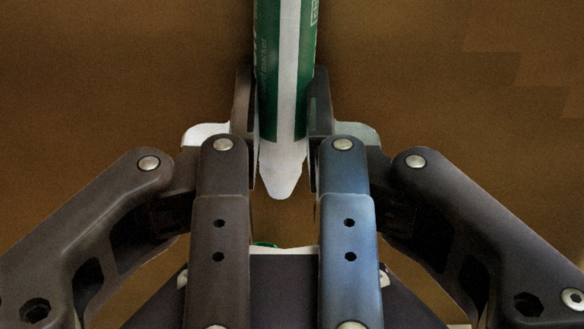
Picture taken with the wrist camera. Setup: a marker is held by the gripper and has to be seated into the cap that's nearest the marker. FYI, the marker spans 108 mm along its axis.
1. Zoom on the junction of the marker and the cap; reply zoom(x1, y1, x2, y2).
zoom(110, 49, 390, 329)
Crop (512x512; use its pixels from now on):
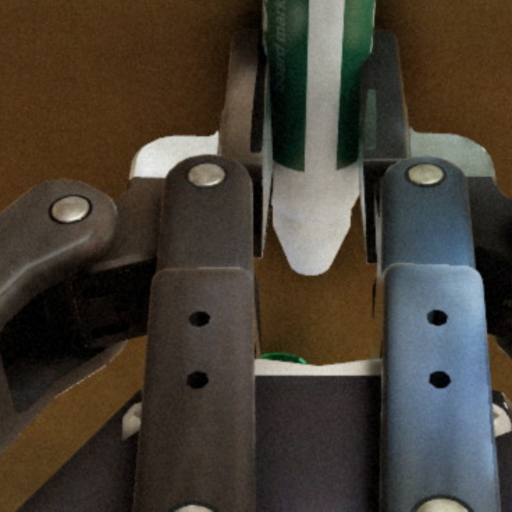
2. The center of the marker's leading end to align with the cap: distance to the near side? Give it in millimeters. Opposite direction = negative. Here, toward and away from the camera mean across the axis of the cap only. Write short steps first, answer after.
Leading end at (310, 261), cap at (277, 380)
Gap along the axis ≈ 30.9 mm
Pushed straight in, it lands at (307, 372)
Its miss has a component of 7.7 px to the far side
Scale that way ≈ 3.57 px/mm
Offset = 7.7 / 3.57 = 2.2 mm
Final answer: 2.2
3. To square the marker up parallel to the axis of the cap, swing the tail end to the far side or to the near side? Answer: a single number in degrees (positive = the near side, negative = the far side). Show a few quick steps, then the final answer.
If it were straight, the marker would be seen about 49° from end-on
It's seen about 48° from end-on
Its tail end leans 49 - 48 = 1° to the near side, so its leading end points to the far side
Final answer: -1
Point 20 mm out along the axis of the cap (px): (277, 310)
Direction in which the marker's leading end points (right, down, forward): [-0.04, 0.77, 0.64]
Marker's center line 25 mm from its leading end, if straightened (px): (312, 154)
